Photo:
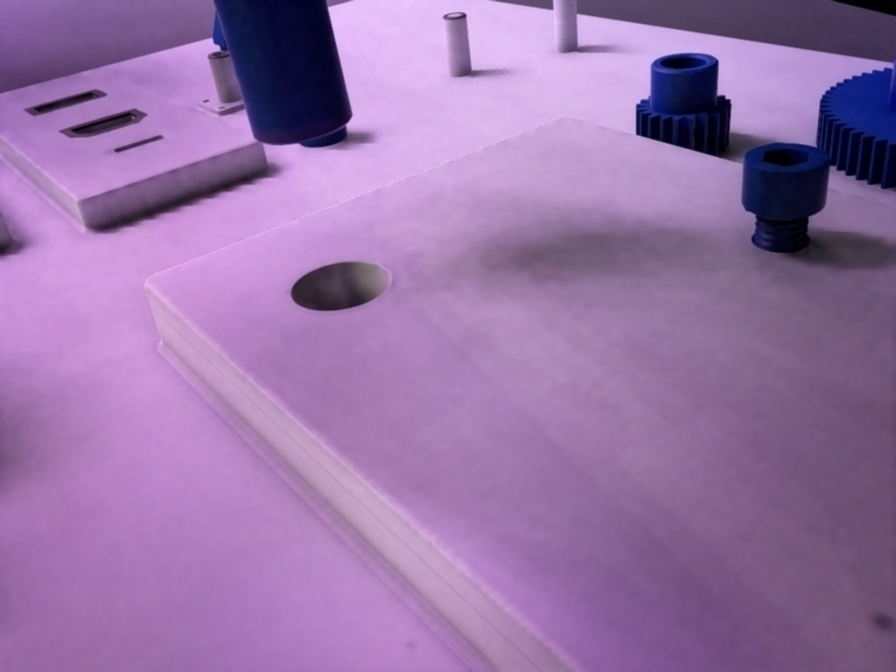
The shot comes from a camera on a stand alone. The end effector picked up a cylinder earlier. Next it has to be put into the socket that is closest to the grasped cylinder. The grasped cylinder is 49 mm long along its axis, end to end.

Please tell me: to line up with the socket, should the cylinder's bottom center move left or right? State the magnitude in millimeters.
right, 0.9 mm
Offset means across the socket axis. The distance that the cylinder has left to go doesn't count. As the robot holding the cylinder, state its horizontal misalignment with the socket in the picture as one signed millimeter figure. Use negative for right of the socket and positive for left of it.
+0.9 mm
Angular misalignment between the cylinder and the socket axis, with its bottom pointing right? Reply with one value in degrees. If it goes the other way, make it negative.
3.1
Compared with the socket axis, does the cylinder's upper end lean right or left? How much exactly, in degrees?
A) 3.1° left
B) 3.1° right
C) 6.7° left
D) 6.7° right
A
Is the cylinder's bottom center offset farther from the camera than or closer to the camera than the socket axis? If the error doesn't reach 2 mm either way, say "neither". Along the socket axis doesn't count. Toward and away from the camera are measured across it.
farther
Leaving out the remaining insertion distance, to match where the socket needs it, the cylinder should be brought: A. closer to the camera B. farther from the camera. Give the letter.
A
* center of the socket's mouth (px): [341, 284]
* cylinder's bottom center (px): [303, 127]
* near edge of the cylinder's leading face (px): [306, 142]
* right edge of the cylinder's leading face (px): [353, 116]
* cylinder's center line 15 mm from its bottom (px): [278, 29]
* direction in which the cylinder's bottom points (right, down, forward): [0.17, 0.84, 0.52]
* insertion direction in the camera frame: [0.11, 0.84, 0.53]
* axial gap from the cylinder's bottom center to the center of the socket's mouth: 26.4 mm
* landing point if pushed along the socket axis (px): [333, 275]
